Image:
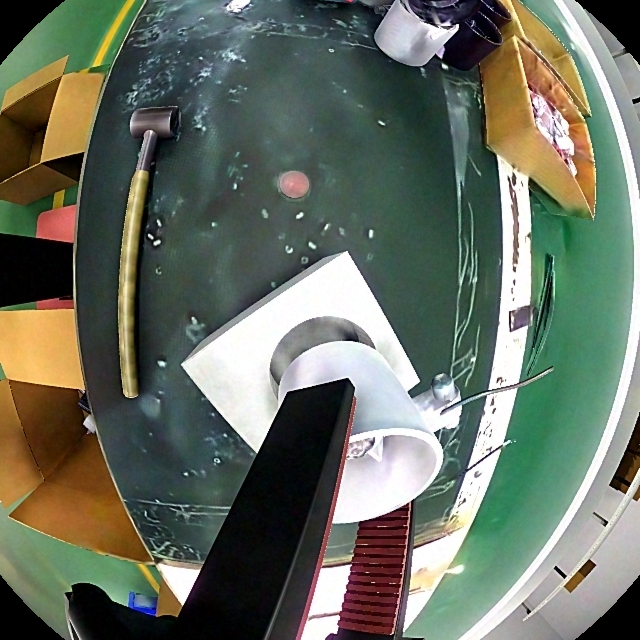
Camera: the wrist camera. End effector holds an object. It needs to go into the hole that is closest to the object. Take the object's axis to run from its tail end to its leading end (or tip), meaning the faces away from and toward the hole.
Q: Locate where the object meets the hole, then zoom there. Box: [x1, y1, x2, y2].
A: [130, 280, 450, 600]
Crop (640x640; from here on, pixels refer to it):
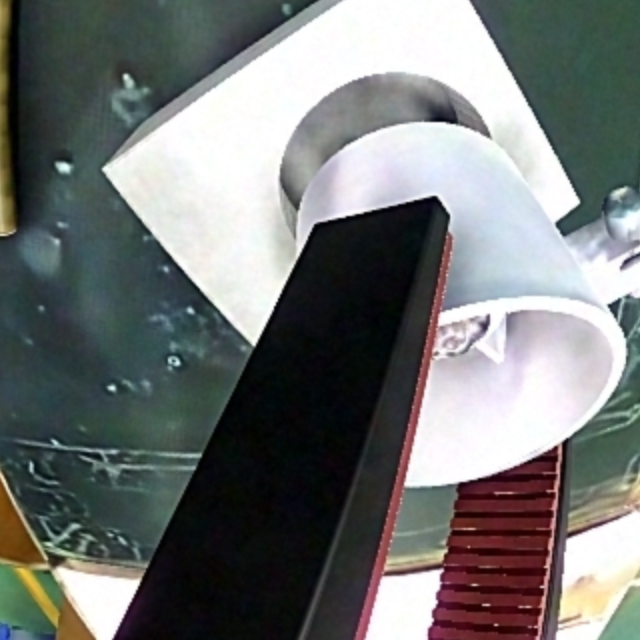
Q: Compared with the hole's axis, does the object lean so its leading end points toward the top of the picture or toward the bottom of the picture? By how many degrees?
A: up, 14 degrees
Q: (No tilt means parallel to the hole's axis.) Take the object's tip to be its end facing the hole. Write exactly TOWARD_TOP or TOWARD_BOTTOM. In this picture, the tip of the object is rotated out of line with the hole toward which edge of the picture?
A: TOWARD_TOP
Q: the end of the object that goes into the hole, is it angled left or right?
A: right
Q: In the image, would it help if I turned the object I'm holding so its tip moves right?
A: No
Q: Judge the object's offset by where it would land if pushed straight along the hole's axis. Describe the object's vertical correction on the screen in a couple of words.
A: Move it up
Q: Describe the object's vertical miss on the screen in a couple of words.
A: Too far down
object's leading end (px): (413, 223)
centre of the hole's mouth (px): (392, 183)
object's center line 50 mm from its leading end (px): (465, 391)
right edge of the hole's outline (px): (497, 175)
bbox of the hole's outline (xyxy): [278, 72, 496, 283]
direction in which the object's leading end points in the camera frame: [-0.14, -0.39, 0.91]
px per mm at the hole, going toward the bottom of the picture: 3.7
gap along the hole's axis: 10.7 mm
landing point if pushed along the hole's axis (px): (402, 207)
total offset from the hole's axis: 7.3 mm
